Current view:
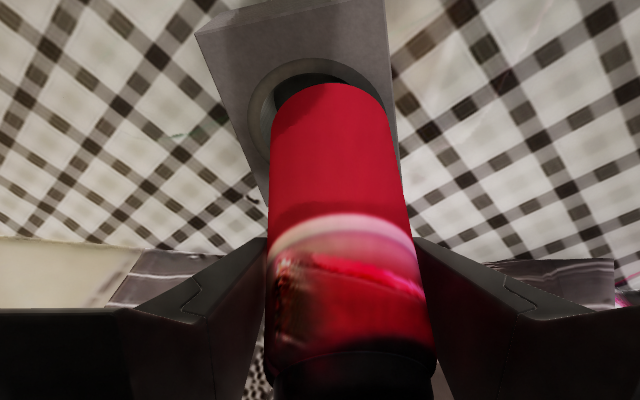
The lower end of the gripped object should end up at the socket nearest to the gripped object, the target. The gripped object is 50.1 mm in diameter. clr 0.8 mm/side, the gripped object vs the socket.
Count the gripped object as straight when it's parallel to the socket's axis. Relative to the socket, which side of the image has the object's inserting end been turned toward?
Left
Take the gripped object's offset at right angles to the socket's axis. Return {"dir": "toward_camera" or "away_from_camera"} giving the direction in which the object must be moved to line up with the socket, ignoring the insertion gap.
{"dir": "away_from_camera"}
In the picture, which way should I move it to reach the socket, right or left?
left
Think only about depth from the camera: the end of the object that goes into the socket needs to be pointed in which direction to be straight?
Away from the camera
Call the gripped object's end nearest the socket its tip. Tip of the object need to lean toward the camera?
No
